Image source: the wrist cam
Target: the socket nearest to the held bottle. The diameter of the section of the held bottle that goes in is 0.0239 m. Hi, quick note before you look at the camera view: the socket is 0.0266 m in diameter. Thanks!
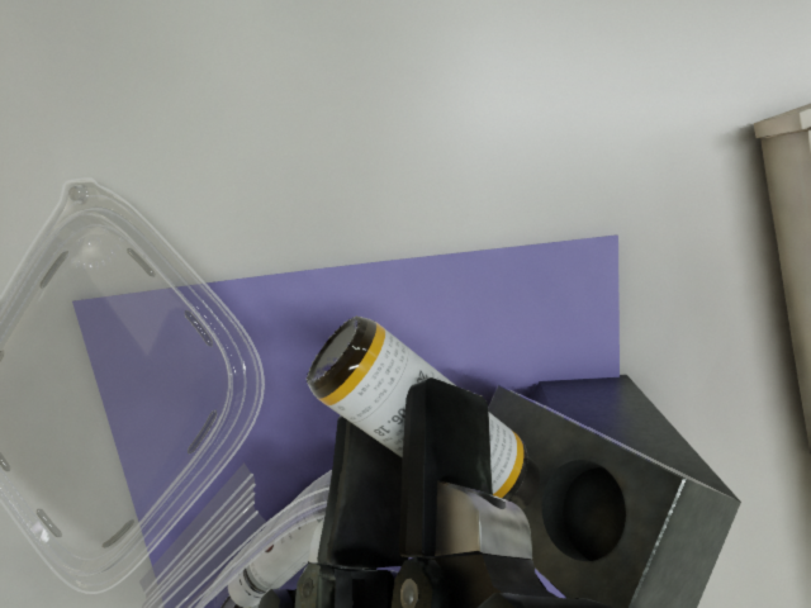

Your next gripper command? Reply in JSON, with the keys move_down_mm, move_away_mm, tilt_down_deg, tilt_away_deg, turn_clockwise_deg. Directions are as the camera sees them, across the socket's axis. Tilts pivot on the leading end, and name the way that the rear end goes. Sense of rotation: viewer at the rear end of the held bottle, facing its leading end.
{"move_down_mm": 1.0, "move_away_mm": -15.0, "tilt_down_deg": 16, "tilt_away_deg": -6, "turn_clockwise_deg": 0}
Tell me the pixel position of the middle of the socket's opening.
[580, 508]
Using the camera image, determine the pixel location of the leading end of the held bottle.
[514, 484]
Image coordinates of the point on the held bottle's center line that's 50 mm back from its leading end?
[391, 392]
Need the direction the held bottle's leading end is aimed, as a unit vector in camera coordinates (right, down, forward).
[0.73, 0.61, 0.32]
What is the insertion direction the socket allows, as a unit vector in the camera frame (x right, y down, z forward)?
[0.77, 0.39, 0.50]
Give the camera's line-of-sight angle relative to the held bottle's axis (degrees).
48.8°
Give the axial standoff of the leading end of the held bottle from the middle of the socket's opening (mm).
11 mm
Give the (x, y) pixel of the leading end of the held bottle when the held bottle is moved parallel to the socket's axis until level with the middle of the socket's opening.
[538, 491]
